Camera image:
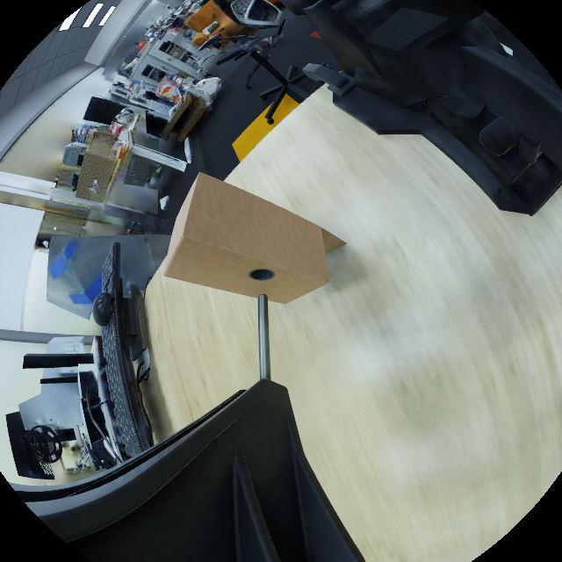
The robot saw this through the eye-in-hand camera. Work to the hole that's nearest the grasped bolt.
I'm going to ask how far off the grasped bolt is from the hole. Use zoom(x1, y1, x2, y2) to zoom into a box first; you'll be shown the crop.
zoom(200, 250, 330, 380)
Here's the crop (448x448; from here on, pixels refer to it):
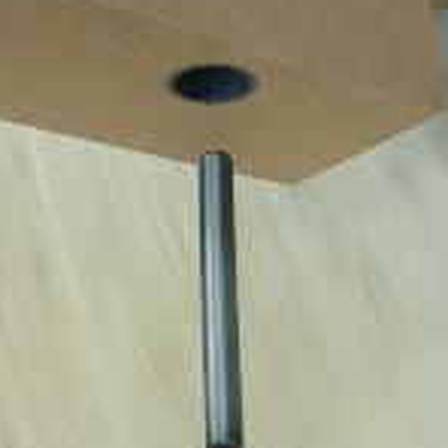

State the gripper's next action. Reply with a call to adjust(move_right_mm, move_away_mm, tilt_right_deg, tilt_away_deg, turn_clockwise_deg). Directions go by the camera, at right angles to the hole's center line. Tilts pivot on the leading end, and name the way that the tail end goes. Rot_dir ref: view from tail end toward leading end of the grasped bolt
adjust(-0.3, 3.2, -1, 1, 0)
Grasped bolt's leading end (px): x=215, y=155
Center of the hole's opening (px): x=212, y=84
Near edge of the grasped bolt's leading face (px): x=215, y=148
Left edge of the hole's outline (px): x=173, y=85
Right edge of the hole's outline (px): x=251, y=84
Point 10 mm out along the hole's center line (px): x=212, y=155
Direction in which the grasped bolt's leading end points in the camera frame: [-0.05, -0.90, 0.44]
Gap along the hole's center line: 11.3 mm
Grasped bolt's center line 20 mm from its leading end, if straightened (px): x=218, y=317
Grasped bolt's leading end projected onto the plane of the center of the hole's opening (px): x=214, y=73
